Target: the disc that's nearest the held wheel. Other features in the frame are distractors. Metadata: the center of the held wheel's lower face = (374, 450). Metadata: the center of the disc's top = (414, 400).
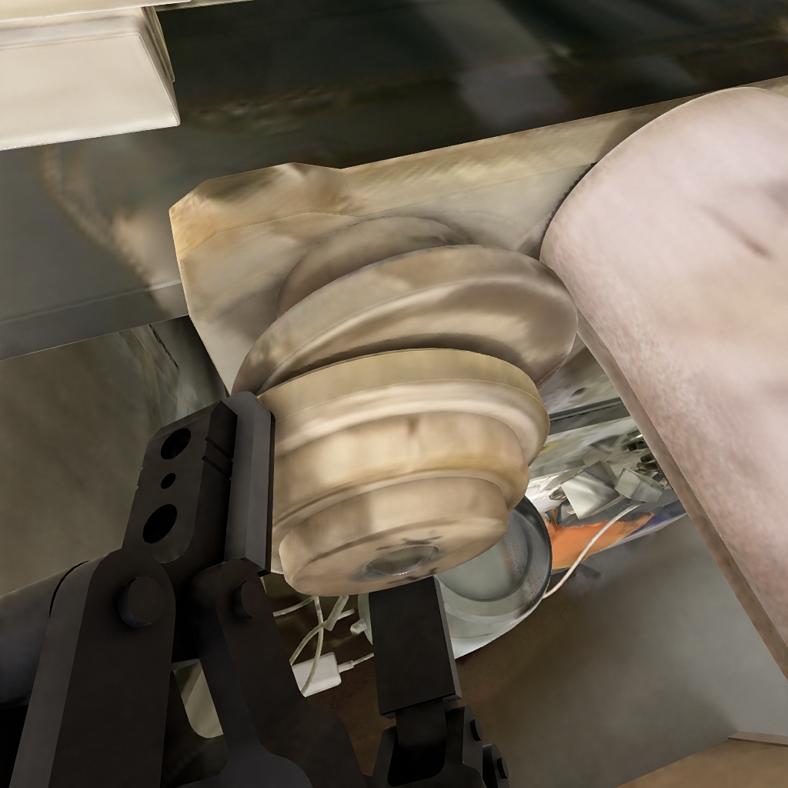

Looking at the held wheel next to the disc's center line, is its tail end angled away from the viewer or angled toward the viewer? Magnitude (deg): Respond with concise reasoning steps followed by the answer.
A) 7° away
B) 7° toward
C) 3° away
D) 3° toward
If it were straight, the held wheel would be seen about 68° from end-on
It's seen about 65° from end-on
Its tail end leans 68 - 65 = 3° toward the viewer, so its leading end points away from the viewer
Answer: D

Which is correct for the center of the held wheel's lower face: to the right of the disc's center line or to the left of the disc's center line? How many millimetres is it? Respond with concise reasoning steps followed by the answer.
Leading end at (374, 450), disc at (414, 400)
Gap along the axis ≈ 5.1 mm
Pushed straight on, it lands at (368, 435)
Its miss has a component of 54.2 px to the left
Scale that way ≈ 3.57 px/mm
Offset = 54.2 / 3.57 = 15.2 mm
Answer: left, 15.2 mm

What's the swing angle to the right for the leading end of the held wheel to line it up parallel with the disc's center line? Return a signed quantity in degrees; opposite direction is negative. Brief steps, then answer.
Leading end at (374, 450)
30 mm back along its center line: (400, 553)
If it were straight, that would be at (407, 553)
The difference has a component of 6.9 px to the left
At about 3.88 px/mm, that's 6.9 / 3.88 = 1.8 mm
Its tail end leans asin(1.8 / 30) = 3° that way, so its leading end points to the right
Answer: -3

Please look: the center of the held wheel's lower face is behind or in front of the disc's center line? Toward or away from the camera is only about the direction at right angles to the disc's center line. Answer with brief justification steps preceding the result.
Leading end at (374, 450), disc at (414, 400)
Gap along the axis ≈ 5.1 mm
Pushed straight on, it lands at (368, 435)
Its miss has a component of 17.1 px away from the viewer
Scale that way ≈ 1.46 px/mm
Offset = 17.1 / 1.46 = 11.7 mm
Answer: behind

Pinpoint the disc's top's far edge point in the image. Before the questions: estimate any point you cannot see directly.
(427, 456)

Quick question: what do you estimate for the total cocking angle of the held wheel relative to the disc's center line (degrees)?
5°
